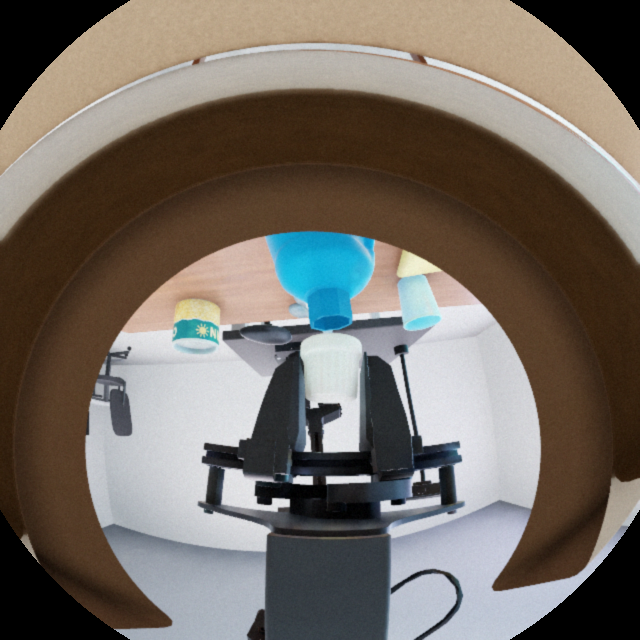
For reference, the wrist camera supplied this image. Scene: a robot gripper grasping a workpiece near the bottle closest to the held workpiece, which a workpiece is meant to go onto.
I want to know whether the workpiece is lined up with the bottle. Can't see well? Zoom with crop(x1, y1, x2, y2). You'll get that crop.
crop(260, 280, 420, 440)
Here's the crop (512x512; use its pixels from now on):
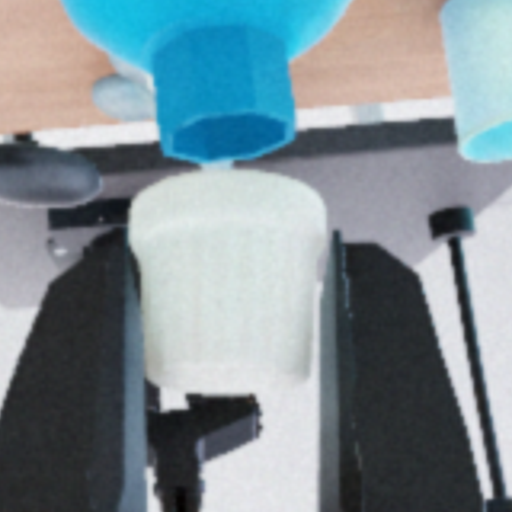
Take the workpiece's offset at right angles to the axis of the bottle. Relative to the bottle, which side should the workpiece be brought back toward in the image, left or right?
Right
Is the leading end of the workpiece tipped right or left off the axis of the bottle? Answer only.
Right
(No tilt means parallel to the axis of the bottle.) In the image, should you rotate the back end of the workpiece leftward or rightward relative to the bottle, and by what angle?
Rightward, 6°
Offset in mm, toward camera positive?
3 mm
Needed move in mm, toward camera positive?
-3 mm
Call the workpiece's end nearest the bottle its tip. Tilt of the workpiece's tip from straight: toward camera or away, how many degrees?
Away, 6°
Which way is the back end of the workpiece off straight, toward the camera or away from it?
Toward the camera, by 6°.
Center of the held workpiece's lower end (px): [227, 207]
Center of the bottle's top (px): [228, 138]
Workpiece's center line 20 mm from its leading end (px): [228, 354]
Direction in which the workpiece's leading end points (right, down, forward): [0.01, -0.89, 0.46]
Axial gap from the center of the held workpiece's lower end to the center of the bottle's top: 11 mm
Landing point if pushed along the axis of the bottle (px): [218, 132]
